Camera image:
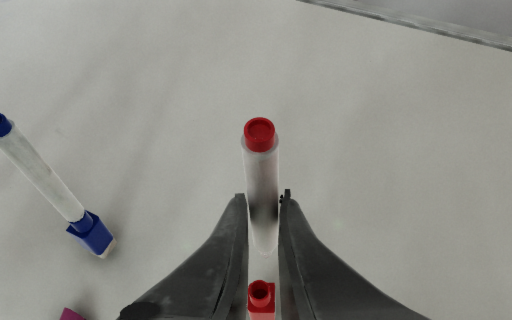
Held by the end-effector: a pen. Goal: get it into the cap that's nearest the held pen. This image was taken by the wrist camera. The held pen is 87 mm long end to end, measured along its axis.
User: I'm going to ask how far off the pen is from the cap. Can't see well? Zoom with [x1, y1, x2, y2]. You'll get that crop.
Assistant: [210, 220, 310, 320]
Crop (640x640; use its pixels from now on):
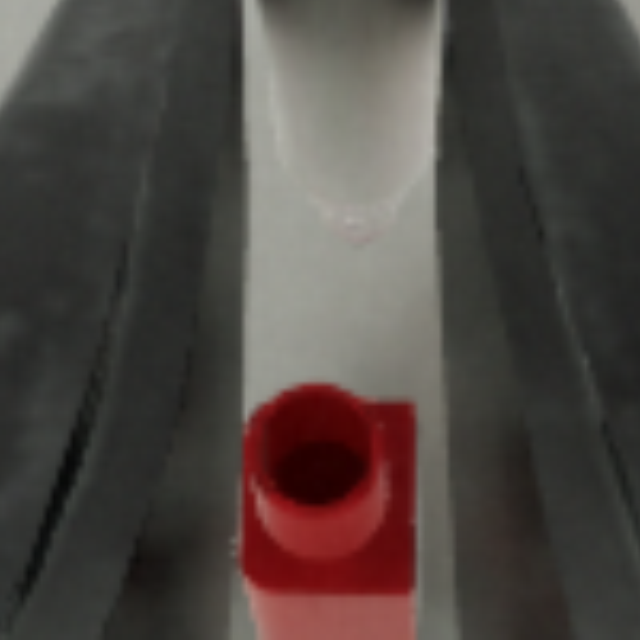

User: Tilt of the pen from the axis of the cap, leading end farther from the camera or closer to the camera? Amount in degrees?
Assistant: Farther, 1°

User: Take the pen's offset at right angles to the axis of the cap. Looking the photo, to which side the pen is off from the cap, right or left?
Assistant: Right

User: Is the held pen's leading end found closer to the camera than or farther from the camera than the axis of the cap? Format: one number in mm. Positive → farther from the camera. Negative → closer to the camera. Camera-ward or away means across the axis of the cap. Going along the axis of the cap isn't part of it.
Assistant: 8.7
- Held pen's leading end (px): [359, 226]
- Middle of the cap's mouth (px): [315, 448]
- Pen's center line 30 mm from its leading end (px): [349, 33]
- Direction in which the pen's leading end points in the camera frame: [0.04, 0.53, 0.85]
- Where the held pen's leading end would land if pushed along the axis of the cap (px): [366, 313]
